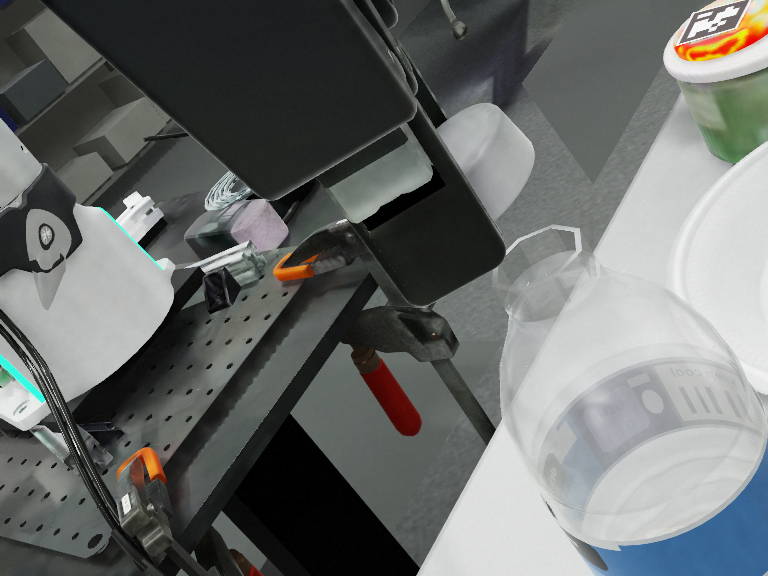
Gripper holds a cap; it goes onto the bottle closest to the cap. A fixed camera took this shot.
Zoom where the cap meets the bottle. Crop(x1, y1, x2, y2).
crop(250, 100, 610, 460)
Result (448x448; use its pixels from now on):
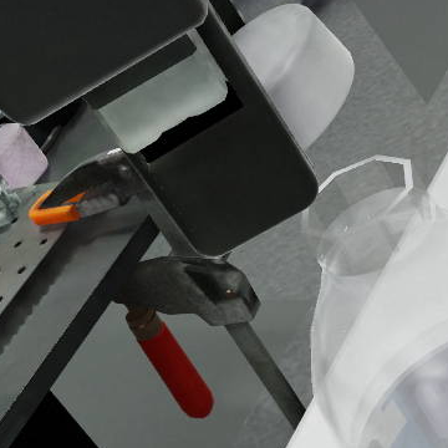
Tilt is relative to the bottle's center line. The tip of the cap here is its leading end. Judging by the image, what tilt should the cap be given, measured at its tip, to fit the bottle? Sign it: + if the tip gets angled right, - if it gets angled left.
-13°
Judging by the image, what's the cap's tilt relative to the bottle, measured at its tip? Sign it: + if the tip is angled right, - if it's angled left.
13°
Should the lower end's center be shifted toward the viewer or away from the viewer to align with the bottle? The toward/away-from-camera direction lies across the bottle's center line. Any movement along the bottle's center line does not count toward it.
away
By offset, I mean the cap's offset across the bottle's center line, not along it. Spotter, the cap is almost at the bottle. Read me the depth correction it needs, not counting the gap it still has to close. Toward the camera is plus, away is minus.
-15 mm
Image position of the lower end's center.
(285, 117)
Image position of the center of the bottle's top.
(355, 196)
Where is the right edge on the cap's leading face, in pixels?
(353, 56)
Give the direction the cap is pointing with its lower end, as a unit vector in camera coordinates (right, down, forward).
[0.69, 0.60, 0.41]
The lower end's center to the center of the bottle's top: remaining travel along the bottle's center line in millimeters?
29 mm
